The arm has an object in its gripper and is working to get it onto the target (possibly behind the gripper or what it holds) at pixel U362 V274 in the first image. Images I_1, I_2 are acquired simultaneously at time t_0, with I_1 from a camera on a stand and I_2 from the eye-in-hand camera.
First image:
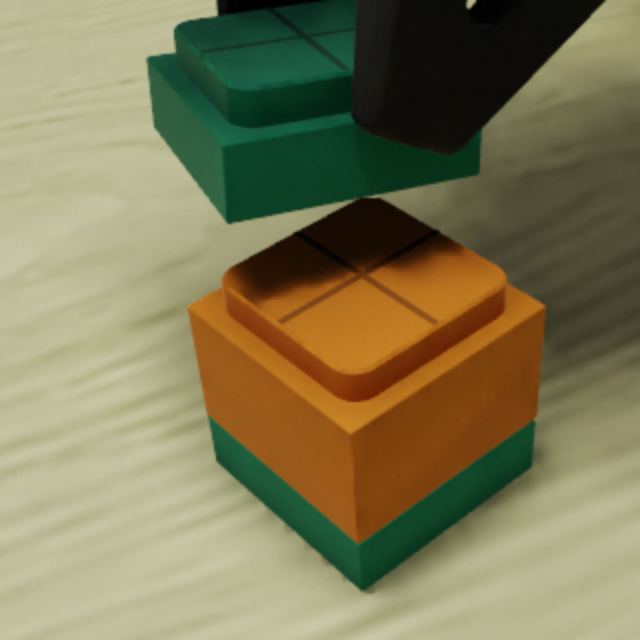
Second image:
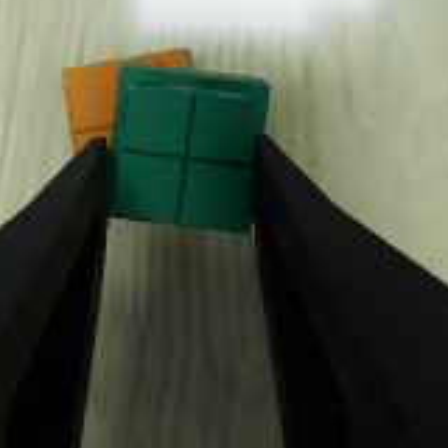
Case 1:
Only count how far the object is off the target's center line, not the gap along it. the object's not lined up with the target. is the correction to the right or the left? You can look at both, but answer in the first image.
to the right
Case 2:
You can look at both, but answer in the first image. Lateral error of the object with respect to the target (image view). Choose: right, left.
Left
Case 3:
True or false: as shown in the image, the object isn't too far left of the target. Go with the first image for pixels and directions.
False
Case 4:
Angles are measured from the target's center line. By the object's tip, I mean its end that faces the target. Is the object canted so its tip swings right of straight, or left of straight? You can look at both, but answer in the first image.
Left
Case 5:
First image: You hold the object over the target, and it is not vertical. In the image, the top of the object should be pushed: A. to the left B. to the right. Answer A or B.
A
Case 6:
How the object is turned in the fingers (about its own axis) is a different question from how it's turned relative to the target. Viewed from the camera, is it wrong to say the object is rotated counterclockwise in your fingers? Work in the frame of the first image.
Yes
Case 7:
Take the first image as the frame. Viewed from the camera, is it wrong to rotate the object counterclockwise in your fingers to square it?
No
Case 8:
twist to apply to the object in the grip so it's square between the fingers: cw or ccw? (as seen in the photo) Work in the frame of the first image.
ccw
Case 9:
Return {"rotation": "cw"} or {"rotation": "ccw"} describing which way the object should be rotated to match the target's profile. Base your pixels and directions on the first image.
{"rotation": "ccw"}
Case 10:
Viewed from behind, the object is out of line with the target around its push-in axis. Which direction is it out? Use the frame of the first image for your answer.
Clockwise
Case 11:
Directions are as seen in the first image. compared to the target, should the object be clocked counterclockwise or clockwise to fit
counterclockwise
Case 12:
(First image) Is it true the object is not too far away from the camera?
No
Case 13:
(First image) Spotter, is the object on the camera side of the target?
No
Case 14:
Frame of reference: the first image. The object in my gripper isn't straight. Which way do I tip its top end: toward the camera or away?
Toward the camera.
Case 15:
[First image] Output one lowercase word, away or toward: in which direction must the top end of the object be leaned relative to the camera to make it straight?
toward
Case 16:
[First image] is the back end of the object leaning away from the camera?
yes
